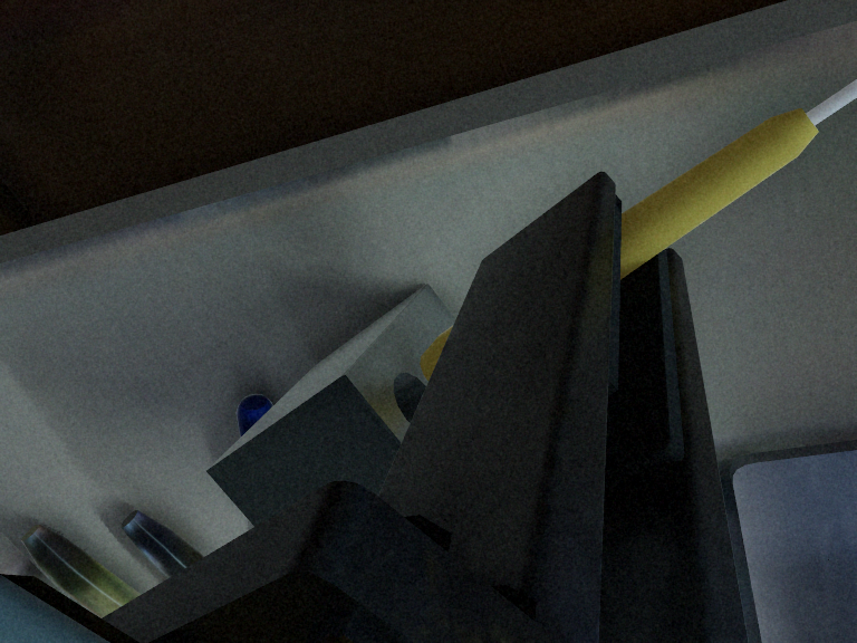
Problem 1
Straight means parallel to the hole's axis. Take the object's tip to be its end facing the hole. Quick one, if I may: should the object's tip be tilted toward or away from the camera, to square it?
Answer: Toward
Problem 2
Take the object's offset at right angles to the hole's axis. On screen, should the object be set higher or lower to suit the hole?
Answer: lower
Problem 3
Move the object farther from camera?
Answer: No
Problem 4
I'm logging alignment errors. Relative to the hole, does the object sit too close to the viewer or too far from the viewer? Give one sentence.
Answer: It sits too far from the viewer.
